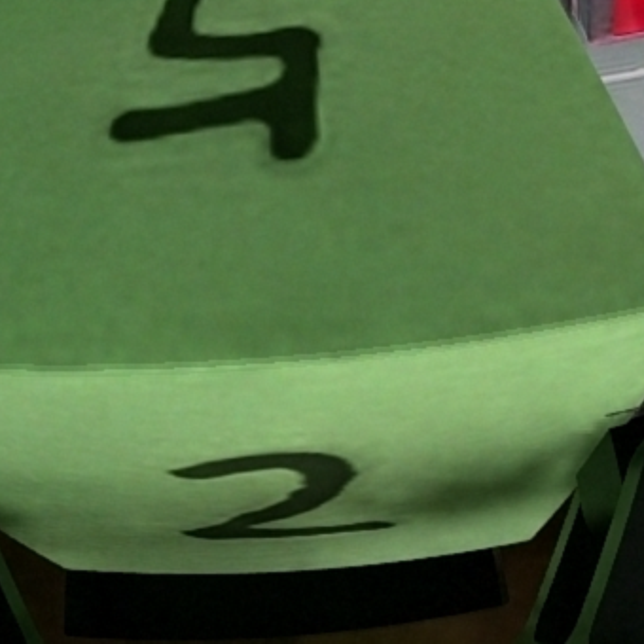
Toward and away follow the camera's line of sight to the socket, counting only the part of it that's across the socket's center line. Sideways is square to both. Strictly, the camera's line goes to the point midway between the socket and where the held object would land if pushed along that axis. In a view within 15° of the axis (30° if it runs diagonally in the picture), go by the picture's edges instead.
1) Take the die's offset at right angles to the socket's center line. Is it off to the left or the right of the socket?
right

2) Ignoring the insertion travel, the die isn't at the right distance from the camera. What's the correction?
Bring it closer to the camera.

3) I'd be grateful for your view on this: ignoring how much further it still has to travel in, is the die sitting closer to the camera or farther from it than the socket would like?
farther

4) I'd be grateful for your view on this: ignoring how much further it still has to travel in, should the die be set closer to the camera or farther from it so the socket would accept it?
closer

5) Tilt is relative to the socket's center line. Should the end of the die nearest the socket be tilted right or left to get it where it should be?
right
